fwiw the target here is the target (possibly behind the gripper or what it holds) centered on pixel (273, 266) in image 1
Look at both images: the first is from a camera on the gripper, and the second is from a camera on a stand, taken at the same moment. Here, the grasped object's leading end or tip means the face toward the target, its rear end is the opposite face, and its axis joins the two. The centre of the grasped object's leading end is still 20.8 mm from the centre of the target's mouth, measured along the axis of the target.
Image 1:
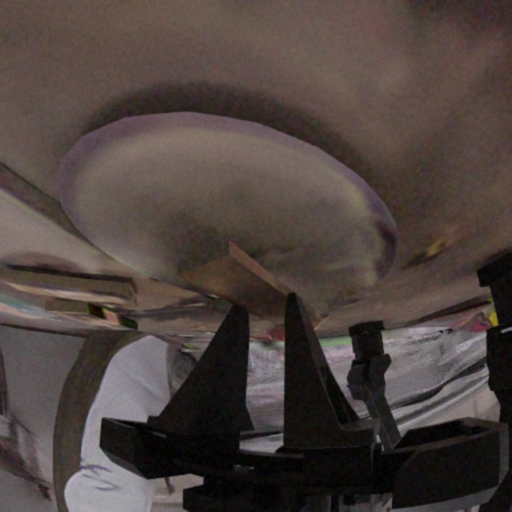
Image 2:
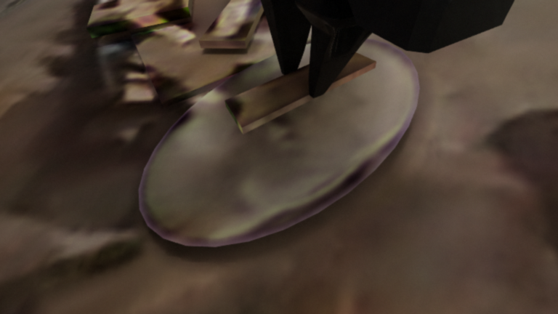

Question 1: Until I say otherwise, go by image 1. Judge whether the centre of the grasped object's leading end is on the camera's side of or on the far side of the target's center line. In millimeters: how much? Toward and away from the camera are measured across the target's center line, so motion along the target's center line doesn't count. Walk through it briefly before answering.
Image 1: leading end at [265, 295], target at [273, 266]
Image 2: leading end at [301, 87], target at [291, 116]
Let g be the gap along the axis, d the offset away from image 1's camera, and s the offset to the right in image 1
s ≈ -5.4 mm
In image 1 it looks 15.5 mm out along the axis: 0.93 g + 0.37 d + 0.01 s = 15.5
In image 2 it looks 9.3 mm across the axis (right is positive): -0.99 d + 0.16 s = 9.3
Solving: g = 20.8 mm, d = -10.3 mm
So: 10.3 mm to the camera's side
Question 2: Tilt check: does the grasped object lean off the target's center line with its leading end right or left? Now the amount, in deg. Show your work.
Leading end at [265, 295]
10 mm back along its center line: [266, 313]
If it were straight, that would be at [267, 314]
The difference has a component of 0.5 px left
At about 1.91 px/mm, that's 0.5 / 1.91 = 0.3 mm
Its rear end leans asin(0.3 / 10) = 2° that way, so its leading end points right
So: 2 degrees right
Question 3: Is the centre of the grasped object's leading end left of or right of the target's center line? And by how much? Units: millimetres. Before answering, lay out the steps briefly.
Leading end at [265, 295], target at [273, 266]
Gap along the axis ≈ 20.8 mm
Pushed straight in, it lands at [263, 260]
Its miss has a component of 9.2 px left
Scale that way ≈ 1.72 px/mm
Offset = 9.2 / 1.72 = 5.3 mm
So: 5.3 mm left
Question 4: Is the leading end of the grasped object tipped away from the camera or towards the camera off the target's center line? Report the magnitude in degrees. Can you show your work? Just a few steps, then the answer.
If it were straight, the grasped object would be seen about 75° from end-on
It's seen about 71° from end-on
Its rear end leans 75 - 71 = 4° towards the camera, so its leading end points away from the camera
So: 4 degrees away
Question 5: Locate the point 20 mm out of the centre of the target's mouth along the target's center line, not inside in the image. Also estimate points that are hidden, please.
[275, 298]
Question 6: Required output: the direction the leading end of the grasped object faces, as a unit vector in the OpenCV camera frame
[-0.02, -0.89, 0.46]
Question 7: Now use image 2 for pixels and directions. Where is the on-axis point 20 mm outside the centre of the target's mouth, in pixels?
[289, 96]
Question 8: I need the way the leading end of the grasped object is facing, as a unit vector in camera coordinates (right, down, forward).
[0.04, 0.67, 0.74]
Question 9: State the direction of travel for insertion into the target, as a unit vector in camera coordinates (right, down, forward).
[0.09, 0.64, 0.77]
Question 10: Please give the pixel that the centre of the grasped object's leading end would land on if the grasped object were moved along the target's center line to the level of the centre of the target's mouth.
[302, 109]
